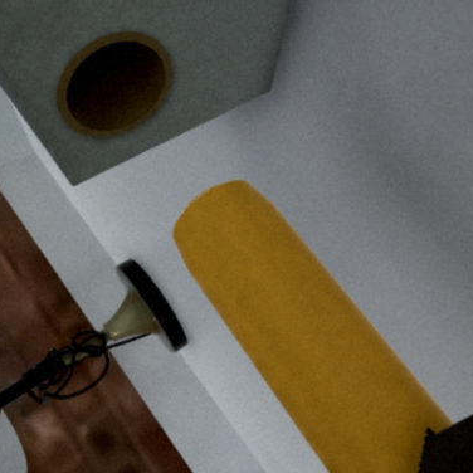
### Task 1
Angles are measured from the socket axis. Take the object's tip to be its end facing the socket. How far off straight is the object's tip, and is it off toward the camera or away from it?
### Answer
3.9°, away from the camera
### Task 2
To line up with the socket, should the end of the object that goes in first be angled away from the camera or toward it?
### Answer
toward
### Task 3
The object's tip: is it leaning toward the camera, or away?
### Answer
away
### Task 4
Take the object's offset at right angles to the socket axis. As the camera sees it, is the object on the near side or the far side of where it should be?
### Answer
the near side
